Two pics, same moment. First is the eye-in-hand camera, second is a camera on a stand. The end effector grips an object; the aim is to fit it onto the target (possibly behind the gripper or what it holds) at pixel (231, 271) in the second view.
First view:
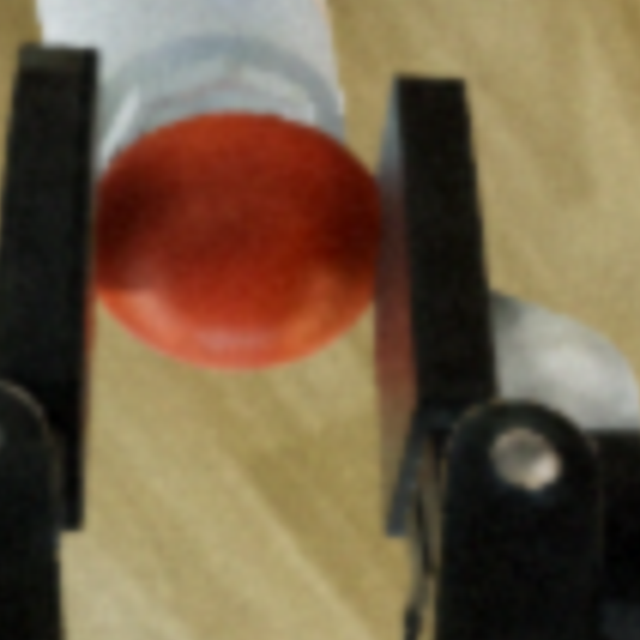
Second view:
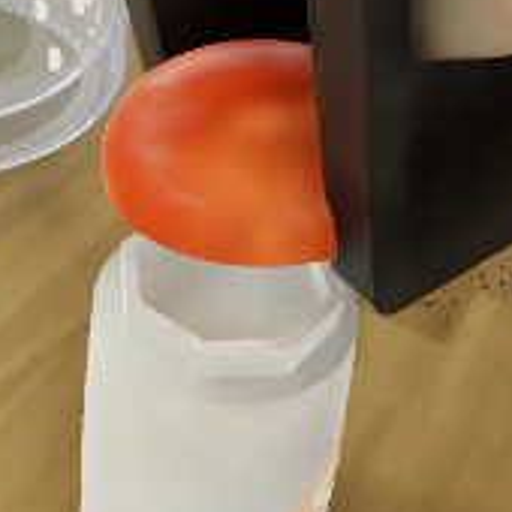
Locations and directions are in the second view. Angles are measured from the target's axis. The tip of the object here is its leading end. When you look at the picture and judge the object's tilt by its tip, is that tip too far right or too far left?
The tip is too far right.

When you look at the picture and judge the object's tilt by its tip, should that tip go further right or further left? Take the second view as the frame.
The tip should go further left.

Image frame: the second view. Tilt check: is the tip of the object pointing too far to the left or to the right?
right

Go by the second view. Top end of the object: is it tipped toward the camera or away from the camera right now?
away

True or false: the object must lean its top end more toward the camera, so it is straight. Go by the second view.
True

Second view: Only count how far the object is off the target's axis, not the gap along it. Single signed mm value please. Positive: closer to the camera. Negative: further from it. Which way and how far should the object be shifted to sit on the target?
0.7

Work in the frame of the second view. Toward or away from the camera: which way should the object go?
Toward the camera

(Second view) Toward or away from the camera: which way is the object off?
Away from the camera

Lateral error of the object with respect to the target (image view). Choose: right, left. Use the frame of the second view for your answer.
Right

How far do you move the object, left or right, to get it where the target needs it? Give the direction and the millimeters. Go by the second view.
1.6 mm left
